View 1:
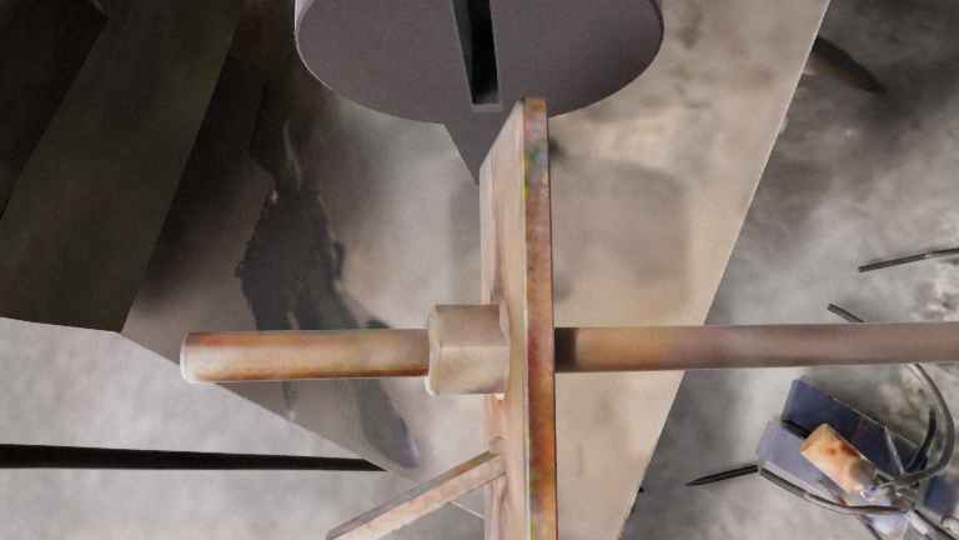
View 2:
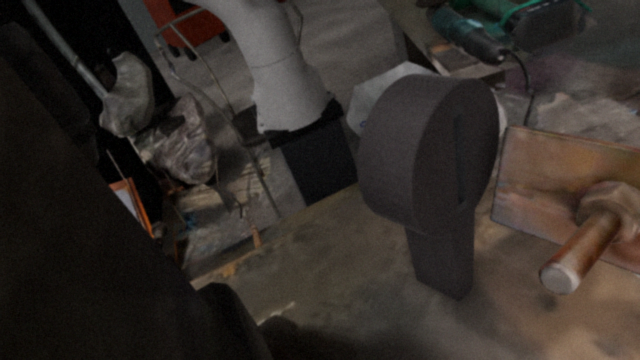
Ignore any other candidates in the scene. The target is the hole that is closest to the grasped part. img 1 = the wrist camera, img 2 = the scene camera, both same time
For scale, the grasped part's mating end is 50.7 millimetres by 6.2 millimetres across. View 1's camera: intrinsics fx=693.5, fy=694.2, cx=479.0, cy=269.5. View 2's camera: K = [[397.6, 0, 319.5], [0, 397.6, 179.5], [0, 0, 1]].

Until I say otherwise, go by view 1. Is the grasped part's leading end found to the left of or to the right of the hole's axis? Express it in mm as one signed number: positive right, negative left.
6.3
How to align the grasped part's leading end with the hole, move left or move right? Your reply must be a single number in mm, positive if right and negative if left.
-6.3
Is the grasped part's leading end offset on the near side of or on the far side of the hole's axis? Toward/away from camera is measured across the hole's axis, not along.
Far side
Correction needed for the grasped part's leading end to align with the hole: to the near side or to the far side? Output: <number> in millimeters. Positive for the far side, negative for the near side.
-5.8
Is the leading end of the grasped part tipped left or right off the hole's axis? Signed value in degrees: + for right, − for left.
-0.3
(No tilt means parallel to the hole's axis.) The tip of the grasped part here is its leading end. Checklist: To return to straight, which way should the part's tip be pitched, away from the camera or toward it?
The tip should be pitched 1.8° away from the camera.
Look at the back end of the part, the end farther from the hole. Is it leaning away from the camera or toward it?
Away
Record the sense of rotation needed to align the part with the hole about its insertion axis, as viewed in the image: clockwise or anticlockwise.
anticlockwise
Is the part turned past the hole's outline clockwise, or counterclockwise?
clockwise
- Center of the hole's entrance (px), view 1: (479, 57)
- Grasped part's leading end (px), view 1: (508, 136)
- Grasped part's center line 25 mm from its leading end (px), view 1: (511, 240)
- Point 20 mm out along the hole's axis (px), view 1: (480, 139)
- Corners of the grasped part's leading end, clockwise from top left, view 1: (518, 92), (548, 93), (500, 168), (478, 168)
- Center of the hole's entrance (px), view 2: (460, 161)
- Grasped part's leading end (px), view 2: (499, 174)
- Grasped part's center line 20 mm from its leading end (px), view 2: (541, 185)
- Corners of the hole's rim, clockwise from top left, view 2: (453, 118), (462, 112), (466, 199), (458, 206)
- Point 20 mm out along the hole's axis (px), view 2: (498, 171)
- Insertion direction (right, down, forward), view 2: [-0.66, -0.25, 0.71]
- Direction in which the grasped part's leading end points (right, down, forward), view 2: [-0.67, -0.28, 0.69]
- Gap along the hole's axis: 17.1 mm
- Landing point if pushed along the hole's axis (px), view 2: (467, 166)
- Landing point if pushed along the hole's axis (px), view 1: (506, 68)
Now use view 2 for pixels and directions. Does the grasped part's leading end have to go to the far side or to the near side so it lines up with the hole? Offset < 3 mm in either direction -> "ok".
Near side
